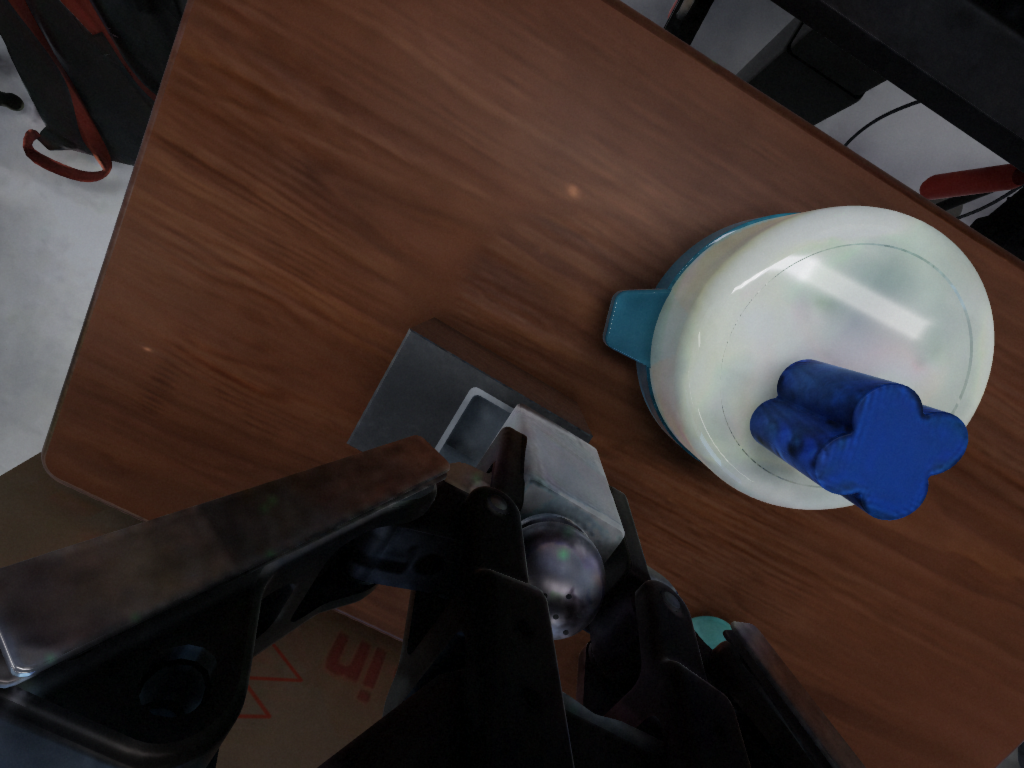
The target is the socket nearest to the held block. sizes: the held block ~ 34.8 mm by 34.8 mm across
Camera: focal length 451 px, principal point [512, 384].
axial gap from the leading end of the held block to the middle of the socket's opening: 18 mm

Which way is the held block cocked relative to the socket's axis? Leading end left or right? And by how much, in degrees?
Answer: left, 1.4°
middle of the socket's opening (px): [492, 454]

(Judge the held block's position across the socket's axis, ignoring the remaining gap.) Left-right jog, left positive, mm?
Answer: 16 mm

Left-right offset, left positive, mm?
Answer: -16 mm

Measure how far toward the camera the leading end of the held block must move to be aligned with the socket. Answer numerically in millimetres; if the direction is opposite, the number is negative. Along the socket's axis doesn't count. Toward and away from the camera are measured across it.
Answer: -5
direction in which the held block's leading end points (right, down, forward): [-0.01, -0.22, 0.98]

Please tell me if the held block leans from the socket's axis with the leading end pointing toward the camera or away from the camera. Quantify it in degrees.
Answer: away, 0.7°
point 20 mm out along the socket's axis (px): [488, 475]
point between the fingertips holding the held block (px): [548, 482]
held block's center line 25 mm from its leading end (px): [537, 493]
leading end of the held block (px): [533, 462]
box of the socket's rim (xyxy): [428, 392, 556, 513]
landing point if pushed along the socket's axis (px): [532, 445]
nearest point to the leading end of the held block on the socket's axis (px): [489, 472]
